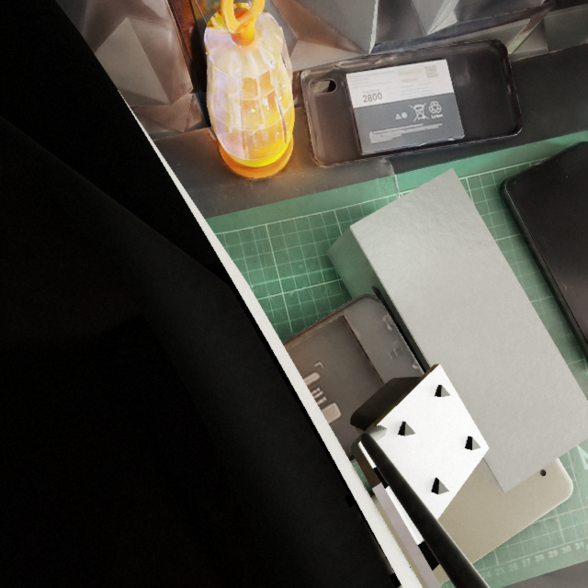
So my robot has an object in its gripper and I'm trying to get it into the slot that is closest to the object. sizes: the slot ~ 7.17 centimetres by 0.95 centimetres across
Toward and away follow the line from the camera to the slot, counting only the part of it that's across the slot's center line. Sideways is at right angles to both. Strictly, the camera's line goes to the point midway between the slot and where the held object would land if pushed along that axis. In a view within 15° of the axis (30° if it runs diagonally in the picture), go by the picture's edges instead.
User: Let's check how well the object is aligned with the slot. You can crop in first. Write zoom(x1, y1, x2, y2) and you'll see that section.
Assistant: zoom(280, 240, 540, 500)
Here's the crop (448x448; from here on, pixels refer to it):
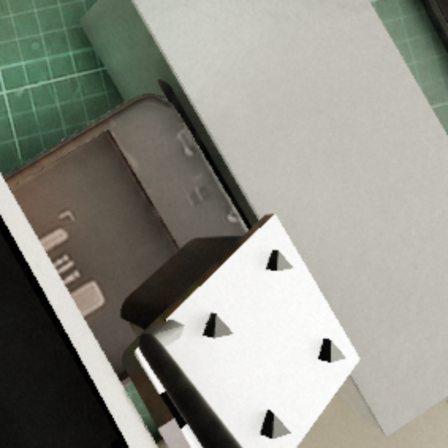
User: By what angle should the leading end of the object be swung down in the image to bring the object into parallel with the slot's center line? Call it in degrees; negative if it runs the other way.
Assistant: 1
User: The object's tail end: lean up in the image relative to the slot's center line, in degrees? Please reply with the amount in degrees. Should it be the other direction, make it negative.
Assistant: -1
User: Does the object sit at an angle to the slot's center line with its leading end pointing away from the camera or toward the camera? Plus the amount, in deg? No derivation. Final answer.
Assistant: 0°
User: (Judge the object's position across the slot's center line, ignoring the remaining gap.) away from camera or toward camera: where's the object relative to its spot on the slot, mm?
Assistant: toward camera, 5.2 mm
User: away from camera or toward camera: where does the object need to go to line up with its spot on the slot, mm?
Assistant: away from camera, 5.2 mm
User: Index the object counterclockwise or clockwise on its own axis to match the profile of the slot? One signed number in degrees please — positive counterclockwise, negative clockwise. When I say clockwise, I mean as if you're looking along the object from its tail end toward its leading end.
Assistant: -1
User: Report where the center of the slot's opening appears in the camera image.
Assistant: (220, 181)
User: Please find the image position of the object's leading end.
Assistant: (221, 182)
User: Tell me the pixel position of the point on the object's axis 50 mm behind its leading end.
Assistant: (75, 273)
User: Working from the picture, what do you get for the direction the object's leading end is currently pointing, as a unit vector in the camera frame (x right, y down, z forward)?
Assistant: [0.86, -0.51, 0.08]
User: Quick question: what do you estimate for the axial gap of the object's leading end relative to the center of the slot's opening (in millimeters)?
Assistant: 1.4 mm
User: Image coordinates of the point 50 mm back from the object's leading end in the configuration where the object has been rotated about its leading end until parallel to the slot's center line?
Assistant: (74, 271)
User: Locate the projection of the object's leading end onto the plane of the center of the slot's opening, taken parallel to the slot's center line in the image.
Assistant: (225, 180)
